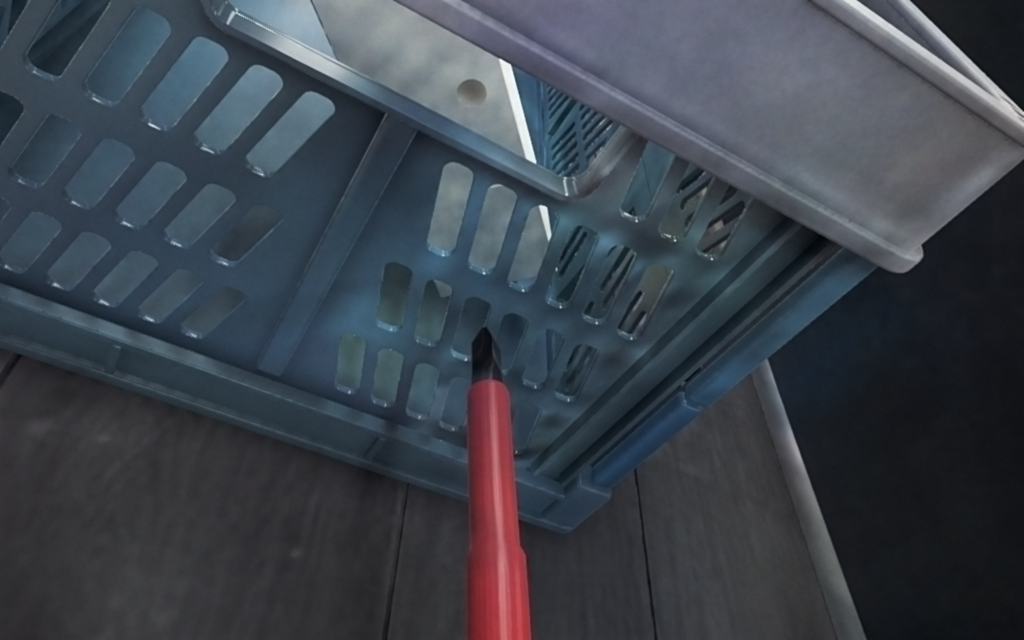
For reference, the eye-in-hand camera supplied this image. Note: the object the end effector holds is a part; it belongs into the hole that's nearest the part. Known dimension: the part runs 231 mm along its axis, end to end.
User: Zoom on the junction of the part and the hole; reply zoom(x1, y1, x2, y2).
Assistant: zoom(130, 0, 720, 590)
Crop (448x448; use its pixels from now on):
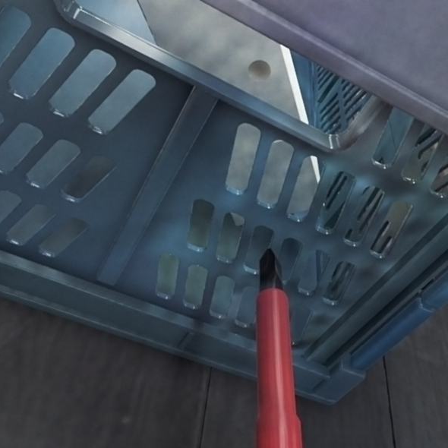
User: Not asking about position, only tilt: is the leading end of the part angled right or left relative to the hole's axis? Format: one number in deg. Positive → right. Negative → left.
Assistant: 1
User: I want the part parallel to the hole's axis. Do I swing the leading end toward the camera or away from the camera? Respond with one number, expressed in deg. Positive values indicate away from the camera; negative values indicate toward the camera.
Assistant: 0
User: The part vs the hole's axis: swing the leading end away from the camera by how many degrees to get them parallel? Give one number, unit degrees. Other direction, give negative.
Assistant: 0
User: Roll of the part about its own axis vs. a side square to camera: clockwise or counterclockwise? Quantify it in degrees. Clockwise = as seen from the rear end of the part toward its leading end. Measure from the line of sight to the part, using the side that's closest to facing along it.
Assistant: counterclockwise, 21°
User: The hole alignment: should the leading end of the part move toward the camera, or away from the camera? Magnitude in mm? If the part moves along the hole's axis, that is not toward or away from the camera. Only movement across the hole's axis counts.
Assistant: toward, 2 mm
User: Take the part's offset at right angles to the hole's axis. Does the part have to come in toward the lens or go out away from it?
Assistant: in
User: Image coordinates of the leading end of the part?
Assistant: (269,249)
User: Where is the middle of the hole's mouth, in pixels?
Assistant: (259,71)
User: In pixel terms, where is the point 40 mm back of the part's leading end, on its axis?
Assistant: (275,394)
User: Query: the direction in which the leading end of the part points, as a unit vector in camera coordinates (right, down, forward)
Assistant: [-0.06, -0.72, 0.69]
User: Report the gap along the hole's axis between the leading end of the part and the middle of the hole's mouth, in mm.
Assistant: 84 mm
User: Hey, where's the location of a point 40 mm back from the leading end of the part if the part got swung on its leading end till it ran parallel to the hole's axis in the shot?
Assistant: (278,393)
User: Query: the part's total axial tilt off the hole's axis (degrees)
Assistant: 1°
